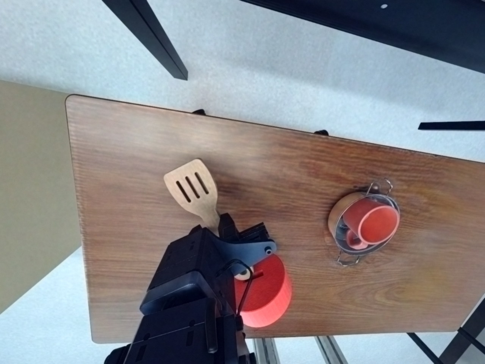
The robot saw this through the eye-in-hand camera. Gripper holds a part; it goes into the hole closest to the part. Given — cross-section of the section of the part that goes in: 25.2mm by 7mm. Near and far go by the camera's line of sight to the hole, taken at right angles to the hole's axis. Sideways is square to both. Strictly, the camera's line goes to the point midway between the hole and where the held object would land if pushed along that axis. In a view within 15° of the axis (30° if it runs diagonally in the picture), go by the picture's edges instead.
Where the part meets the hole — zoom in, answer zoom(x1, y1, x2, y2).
zoom(200, 220, 300, 320)
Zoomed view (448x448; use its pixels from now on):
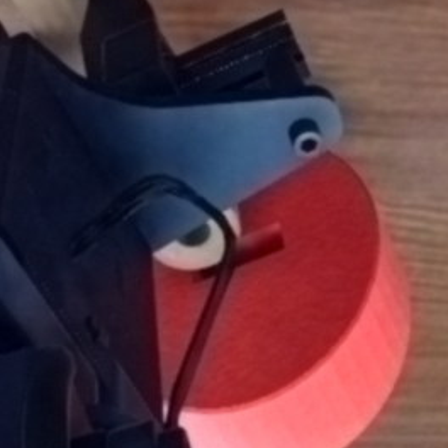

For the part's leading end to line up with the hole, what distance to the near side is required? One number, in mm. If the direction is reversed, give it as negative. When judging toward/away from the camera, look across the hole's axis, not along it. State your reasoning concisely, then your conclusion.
Leading end at (211, 255), hole at (236, 252)
Gap along the axis ≈ 4.7 mm
Pushed straight in, it lands at (218, 266)
Its miss has a component of 0.7 px to the near side
Scale that way ≈ 2.93 px/mm
Offset = 0.7 / 2.93 = 0.2 mm
Answer: -0.2

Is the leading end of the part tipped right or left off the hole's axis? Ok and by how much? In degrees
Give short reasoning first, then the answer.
Leading end at (211, 255)
50 mm back along its center line: (131, 120)
If it were straight, that would be at (134, 119)
The difference has a component of 3.3 px left
At about 4.11 px/mm, that's 3.3 / 4.11 = 0.8 mm
Its back end leans asin(0.8 / 50) = 1° that way, so its leading end points right
Answer: 1 degree right

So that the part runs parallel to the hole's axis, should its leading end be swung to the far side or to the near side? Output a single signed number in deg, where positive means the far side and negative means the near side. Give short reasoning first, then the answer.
Leading end at (211, 255)
50 mm back along its center line: (131, 120)
If it were straight, that would be at (134, 119)
The difference has a component of 1.4 px to the far side
At about 2.4 px/mm, that's 1.4 / 2.4 = 0.6 mm
Its back end leans asin(0.6 / 50) = 1° that way, so its leading end points to the near side
Answer: 1

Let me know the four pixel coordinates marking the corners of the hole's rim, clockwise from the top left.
(190, 256), (278, 221), (284, 248), (192, 284)

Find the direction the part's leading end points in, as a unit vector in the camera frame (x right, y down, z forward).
[0.41, 0.85, 0.32]

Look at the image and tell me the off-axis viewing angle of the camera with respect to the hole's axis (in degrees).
44

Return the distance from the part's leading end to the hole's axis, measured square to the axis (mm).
6.2
